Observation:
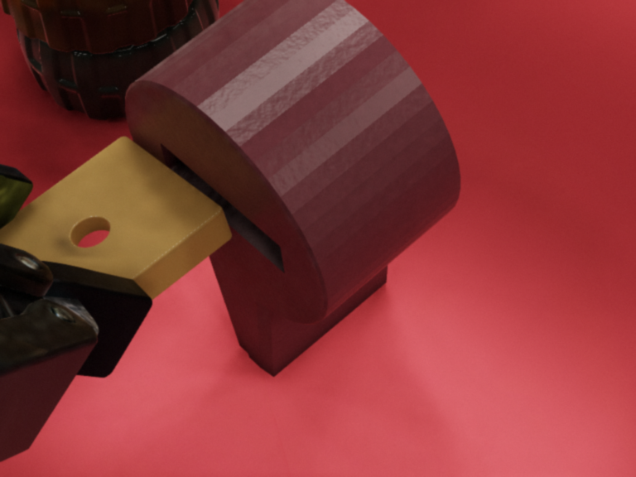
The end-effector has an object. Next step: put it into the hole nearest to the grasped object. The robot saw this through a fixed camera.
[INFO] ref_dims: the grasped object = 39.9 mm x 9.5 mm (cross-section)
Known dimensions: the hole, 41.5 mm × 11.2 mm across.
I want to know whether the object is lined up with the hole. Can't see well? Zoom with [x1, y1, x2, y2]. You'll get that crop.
[100, 40, 400, 340]
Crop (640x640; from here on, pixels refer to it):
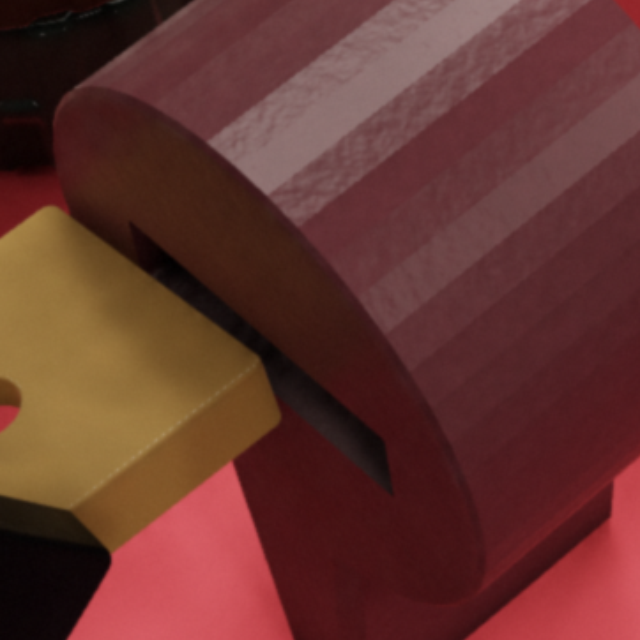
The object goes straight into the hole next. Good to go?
No. Twist the object 12 degrees clockwise, as seen from its tail end. Shift the object 10 mm toward the bottom of the picture and 10 mm toward the viewer. Then slide it straight in.
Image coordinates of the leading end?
(166, 306)
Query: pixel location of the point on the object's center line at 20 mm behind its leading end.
(24, 413)
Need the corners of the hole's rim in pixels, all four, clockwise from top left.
(127, 218), (384, 440), (394, 497), (143, 278)
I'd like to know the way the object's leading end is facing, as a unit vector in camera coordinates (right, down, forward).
[0.74, -0.59, 0.33]
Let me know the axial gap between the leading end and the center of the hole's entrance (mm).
2 mm
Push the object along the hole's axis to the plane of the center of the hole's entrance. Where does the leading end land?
(177, 298)
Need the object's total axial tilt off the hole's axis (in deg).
1 degree
